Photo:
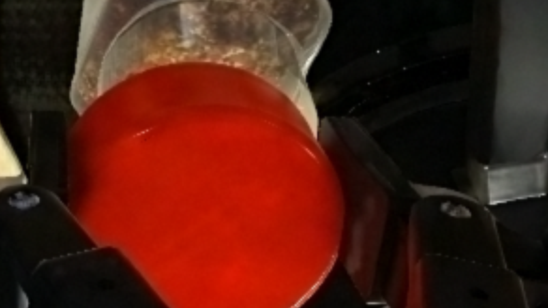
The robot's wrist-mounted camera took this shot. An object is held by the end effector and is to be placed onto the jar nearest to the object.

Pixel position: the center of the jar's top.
[206, 138]
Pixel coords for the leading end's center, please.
[186, 181]
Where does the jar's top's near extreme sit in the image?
[195, 45]
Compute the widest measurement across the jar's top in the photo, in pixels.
220 px
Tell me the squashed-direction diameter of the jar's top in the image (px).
172 px
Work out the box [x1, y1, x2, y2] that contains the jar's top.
[97, 44, 317, 219]
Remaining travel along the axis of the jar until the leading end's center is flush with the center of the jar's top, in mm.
13.9 mm
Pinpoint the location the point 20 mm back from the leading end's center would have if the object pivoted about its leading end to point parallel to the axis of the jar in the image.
[192, 247]
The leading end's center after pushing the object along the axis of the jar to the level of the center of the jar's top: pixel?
[182, 142]
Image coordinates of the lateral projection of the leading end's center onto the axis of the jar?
[211, 177]
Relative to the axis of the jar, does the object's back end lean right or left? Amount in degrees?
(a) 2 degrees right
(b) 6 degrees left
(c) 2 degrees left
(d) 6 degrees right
d
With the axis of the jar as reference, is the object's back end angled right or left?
right
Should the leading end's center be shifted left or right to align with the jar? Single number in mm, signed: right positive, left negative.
+5.5
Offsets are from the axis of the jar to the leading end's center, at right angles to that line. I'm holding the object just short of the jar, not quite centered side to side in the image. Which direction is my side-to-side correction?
Rightward.
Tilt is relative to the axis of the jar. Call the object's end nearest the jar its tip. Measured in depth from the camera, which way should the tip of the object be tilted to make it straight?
Toward the camera
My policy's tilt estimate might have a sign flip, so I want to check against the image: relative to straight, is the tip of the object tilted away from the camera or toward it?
The tip is tilted away from the camera.
